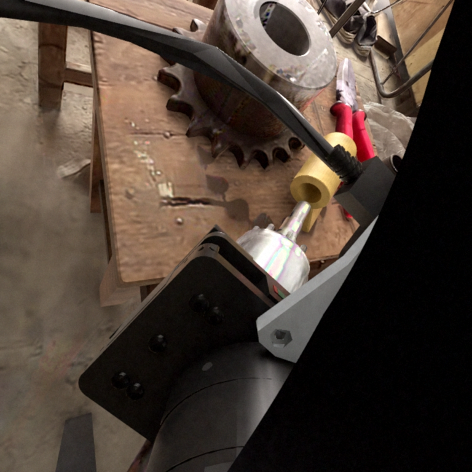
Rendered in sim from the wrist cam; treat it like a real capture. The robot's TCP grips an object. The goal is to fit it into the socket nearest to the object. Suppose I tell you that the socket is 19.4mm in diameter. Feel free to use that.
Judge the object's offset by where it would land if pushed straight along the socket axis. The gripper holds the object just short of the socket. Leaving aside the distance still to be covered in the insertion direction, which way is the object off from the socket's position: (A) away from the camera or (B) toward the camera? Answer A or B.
A
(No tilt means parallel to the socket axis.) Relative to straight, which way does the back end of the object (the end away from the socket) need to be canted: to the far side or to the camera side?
Far side
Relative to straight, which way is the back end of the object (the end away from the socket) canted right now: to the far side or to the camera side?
Camera side
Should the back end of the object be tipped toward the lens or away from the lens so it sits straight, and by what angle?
Away from the lens, 3.3°
